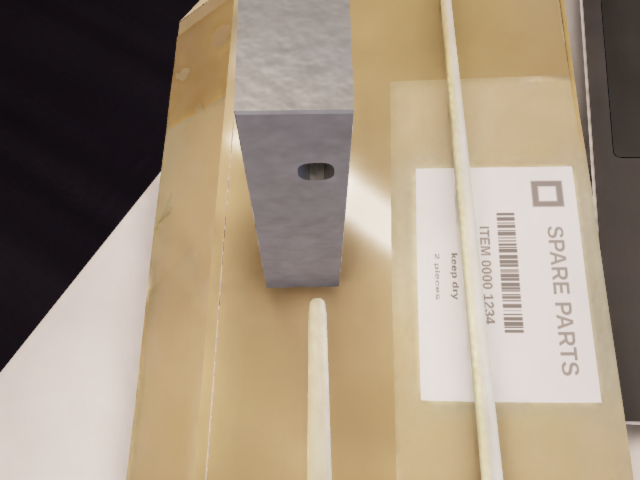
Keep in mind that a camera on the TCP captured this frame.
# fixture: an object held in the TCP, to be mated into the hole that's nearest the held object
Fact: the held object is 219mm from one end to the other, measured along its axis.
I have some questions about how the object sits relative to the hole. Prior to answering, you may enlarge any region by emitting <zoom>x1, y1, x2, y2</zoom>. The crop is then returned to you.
<zoom>120, 80, 490, 450</zoom>
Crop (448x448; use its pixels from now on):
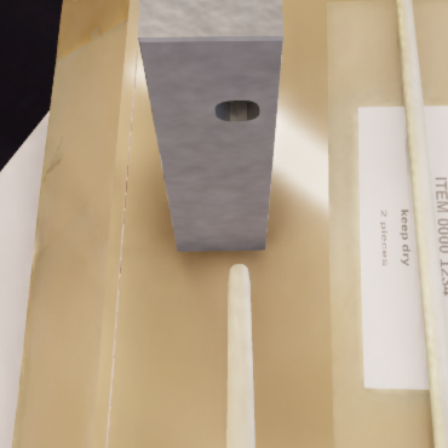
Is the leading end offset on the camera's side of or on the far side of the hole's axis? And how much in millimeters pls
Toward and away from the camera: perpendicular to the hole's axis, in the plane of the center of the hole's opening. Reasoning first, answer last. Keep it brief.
Leading end at [239, 267], hole at [237, 111]
Gap along the axis ≈ 29.2 mm
Pushed straight in, it lands at [236, 115]
Its miss has a component of 4.8 px away from the camera
Scale that way ≈ 2.69 px/mm
Offset = 4.8 / 2.69 = 1.8 mm
Answer: far side, 1.8 mm
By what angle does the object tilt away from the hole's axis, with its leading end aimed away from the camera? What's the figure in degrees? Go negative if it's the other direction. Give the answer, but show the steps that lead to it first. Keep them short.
If it were straight, the object would be seen about 71° from end-on
It's seen about 56° from end-on
Its tail end leans 71 - 56 = 15° towards the camera, so its leading end points away from the camera
Answer: 15
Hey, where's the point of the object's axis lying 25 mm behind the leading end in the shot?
[240, 404]
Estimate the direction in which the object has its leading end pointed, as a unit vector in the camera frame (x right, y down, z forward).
[-0.01, -0.78, 0.63]
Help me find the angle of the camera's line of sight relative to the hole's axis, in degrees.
61 deg
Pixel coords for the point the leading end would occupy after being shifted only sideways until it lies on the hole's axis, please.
[239, 263]
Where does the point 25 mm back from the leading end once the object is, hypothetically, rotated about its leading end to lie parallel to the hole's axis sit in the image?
[241, 417]
